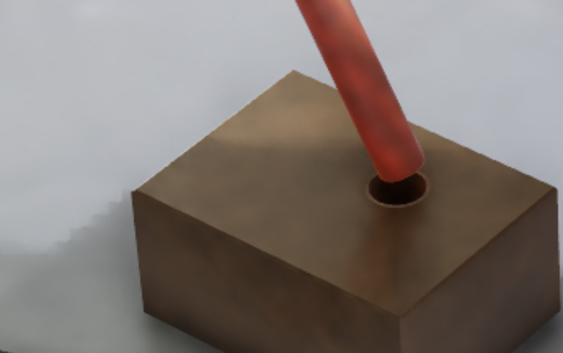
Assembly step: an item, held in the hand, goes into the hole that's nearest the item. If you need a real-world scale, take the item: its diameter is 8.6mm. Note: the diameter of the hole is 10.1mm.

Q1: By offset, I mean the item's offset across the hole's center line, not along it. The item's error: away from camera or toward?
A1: Away from the camera.
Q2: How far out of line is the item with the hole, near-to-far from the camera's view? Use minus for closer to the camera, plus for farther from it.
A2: +2.7 mm
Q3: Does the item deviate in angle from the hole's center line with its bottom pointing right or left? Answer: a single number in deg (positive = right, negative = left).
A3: 20
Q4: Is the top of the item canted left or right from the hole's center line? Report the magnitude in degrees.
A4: left, 20°
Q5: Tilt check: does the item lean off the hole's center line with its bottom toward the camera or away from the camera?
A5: toward
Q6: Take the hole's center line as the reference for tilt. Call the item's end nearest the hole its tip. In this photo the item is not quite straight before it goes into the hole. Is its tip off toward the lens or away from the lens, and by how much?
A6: Toward the lens, 13°
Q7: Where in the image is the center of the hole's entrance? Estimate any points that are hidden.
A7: [397, 187]
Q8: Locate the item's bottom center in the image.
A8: [403, 169]
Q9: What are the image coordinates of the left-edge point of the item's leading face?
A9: [380, 178]
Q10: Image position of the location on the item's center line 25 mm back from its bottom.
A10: [345, 47]
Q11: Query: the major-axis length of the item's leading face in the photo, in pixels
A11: 50 px
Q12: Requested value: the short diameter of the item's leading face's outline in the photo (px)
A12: 20 px
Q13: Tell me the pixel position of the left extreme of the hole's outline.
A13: [368, 188]
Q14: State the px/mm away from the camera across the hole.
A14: 3.6
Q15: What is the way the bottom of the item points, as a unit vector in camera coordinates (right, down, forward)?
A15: [0.40, 0.83, 0.38]
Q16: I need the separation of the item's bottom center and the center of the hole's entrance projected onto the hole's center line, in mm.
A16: 1.7 mm
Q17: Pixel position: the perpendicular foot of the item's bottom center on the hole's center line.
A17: [397, 179]
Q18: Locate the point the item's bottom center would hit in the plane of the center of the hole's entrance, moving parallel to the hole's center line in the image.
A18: [403, 177]
